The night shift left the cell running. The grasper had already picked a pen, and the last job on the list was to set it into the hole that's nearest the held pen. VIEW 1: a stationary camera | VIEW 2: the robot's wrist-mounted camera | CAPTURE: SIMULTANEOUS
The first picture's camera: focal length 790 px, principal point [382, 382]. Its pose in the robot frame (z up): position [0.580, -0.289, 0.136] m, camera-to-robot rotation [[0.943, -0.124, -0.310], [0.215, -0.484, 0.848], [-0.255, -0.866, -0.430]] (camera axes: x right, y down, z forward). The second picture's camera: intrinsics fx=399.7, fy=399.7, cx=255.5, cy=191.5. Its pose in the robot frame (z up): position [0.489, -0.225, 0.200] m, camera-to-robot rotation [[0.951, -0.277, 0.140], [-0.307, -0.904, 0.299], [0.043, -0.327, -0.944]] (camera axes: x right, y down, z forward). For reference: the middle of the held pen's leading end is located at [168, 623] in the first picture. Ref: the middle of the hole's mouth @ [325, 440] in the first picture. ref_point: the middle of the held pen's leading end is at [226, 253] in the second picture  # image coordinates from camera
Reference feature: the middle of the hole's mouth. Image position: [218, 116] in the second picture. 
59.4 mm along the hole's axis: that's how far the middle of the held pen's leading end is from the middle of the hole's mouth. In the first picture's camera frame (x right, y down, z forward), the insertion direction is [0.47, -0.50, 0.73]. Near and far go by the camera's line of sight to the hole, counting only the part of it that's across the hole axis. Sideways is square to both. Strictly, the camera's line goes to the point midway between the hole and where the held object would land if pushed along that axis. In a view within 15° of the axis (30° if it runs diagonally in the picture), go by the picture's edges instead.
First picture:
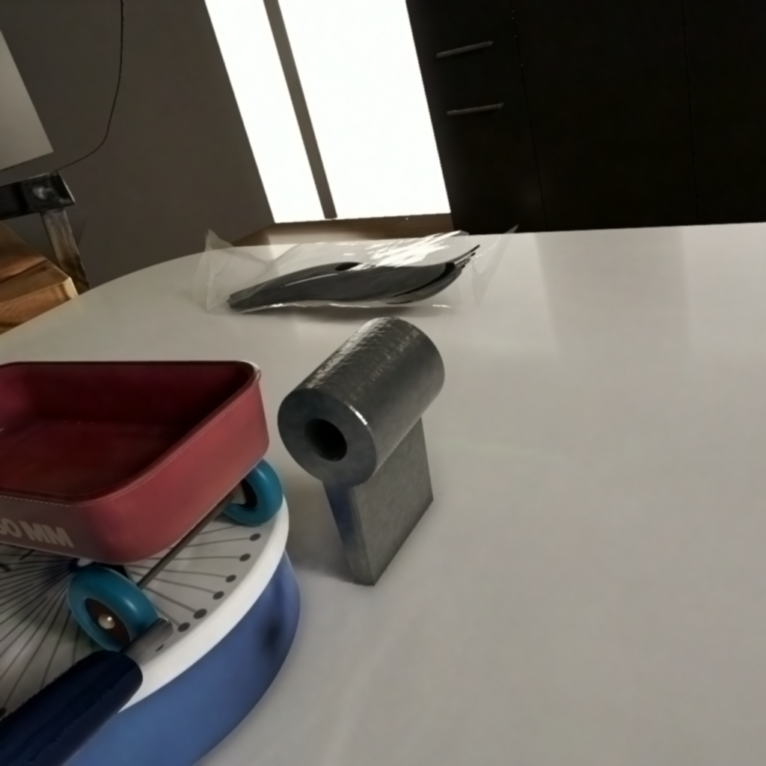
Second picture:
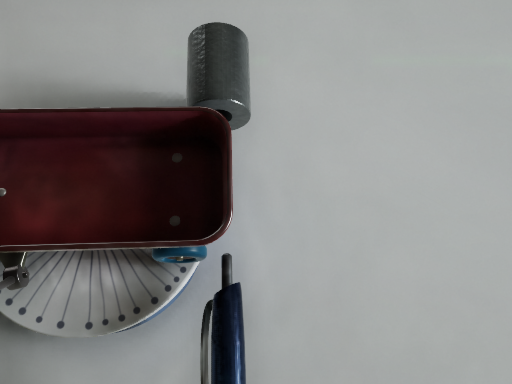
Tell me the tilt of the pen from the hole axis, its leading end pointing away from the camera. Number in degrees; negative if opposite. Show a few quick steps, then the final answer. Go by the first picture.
If it were straight, the pen would be seen about 65° from end-on
It's seen about 60° from end-on
Its back end leans 65 - 60 = 5° toward the camera, so its leading end points away from the camera
So: 5

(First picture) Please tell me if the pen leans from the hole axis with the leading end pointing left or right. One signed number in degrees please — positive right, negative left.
6

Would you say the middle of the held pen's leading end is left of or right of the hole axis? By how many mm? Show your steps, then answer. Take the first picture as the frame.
Leading end at [168, 623], hole at [325, 440]
Gap along the axis ≈ 59.4 mm
Pushed straight in, it lands at [335, 442]
Its miss has a component of 8.9 px right
Scale that way ≈ 4.22 px/mm
Offset = 8.9 / 4.22 = 2.1 mm
So: Right, 2.1 mm

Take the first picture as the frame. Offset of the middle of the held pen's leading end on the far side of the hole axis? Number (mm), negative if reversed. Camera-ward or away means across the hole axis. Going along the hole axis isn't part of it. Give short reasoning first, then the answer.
The first picture: leading end at [168, 623], hole at [325, 440]
The second picture: leading end at [226, 253], hole at [218, 116]
Let g be the gap along the axis, d the offset away from the first picture's camera, and s the offset to the right in the first picture
s ≈ 2.1 mm
In the first picture it looks 43.5 mm out along the axis: 0.75 g + 0.66 d = 43.5
In the second picture it looks 2.9 mm across the axis (right is positive): -0.75 d + 0.66 s = 2.9
Solving: g = 59.8 mm, d = -2.0 mm
So: -2.0
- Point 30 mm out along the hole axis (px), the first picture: [251, 519]
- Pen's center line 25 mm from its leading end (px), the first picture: [56, 722]
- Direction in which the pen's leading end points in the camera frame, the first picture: [0.49, -0.38, 0.79]
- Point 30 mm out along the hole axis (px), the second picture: [218, 181]
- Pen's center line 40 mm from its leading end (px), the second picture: [228, 367]
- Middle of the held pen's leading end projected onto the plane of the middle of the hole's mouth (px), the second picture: [225, 117]

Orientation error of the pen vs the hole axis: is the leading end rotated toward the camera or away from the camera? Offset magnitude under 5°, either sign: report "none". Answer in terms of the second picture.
Away
